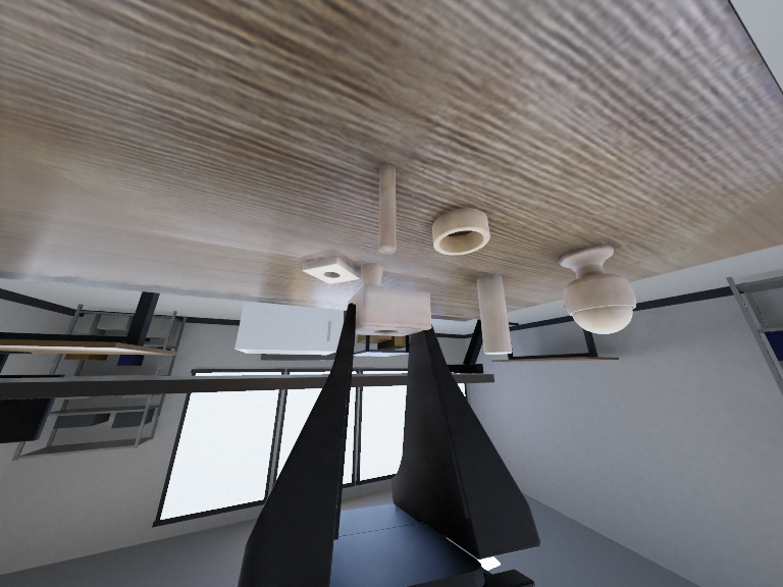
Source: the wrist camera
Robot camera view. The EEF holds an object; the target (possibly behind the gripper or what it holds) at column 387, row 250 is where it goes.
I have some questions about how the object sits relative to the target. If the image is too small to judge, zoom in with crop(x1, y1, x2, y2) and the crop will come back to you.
crop(320, 220, 460, 360)
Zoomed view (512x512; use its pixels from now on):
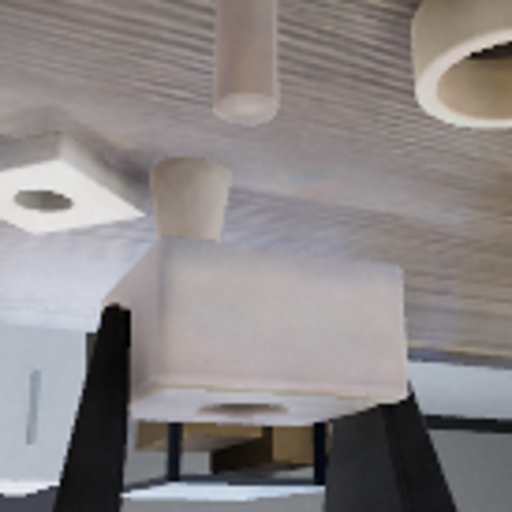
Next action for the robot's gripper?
It's lined up and straight, so push it straight on.
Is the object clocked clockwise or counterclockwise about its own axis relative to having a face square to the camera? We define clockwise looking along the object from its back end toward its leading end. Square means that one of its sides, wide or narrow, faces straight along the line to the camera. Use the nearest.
clockwise
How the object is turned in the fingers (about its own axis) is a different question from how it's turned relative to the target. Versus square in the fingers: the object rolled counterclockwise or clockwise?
clockwise
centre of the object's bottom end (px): [244, 283]
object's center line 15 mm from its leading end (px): [244, 403]
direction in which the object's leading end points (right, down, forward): [-0.01, -0.96, 0.29]
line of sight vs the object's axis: 74°
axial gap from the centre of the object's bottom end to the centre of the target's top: 24.3 mm
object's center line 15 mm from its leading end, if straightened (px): [243, 403]
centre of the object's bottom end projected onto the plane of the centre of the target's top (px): [245, 109]
